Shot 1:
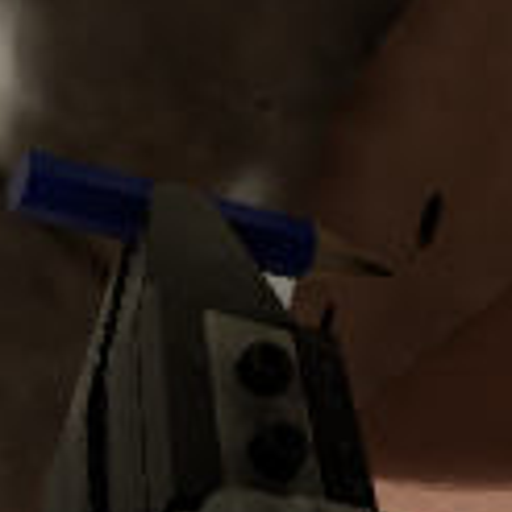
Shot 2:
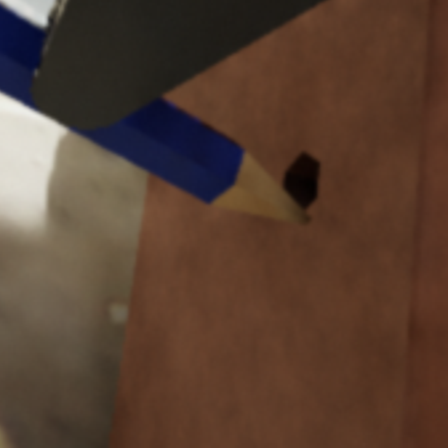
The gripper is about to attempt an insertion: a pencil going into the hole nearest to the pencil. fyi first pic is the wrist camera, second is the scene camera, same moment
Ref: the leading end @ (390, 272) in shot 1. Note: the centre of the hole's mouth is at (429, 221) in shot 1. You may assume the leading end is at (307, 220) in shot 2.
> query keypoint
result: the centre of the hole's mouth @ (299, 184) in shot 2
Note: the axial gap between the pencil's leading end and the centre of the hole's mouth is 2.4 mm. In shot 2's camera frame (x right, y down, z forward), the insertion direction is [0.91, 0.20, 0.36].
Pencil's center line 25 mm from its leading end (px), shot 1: (223, 231)
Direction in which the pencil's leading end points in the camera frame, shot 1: [0.85, 0.28, 0.43]
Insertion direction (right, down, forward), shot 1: [0.93, 0.31, 0.18]
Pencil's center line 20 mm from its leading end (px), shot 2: (173, 144)
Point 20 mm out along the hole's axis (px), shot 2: (156, 150)
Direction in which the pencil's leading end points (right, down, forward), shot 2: [0.79, 0.43, 0.44]
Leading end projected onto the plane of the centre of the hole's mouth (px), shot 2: (324, 224)
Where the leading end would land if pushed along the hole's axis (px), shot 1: (407, 277)
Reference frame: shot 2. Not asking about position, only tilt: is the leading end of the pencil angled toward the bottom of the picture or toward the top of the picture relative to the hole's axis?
Down
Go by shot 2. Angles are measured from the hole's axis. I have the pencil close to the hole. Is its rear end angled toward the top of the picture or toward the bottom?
Top
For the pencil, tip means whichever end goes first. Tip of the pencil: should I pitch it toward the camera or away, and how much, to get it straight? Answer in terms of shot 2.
Toward, 6°
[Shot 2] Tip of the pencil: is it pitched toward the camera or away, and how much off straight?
Away, 6°
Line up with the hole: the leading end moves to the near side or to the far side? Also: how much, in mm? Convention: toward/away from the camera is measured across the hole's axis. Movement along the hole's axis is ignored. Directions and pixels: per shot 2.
7 mm to the far side
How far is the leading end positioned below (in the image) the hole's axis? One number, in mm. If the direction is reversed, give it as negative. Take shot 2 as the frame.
4
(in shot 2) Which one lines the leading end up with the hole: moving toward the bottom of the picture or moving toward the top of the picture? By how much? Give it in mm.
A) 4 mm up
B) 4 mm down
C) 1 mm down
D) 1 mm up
A
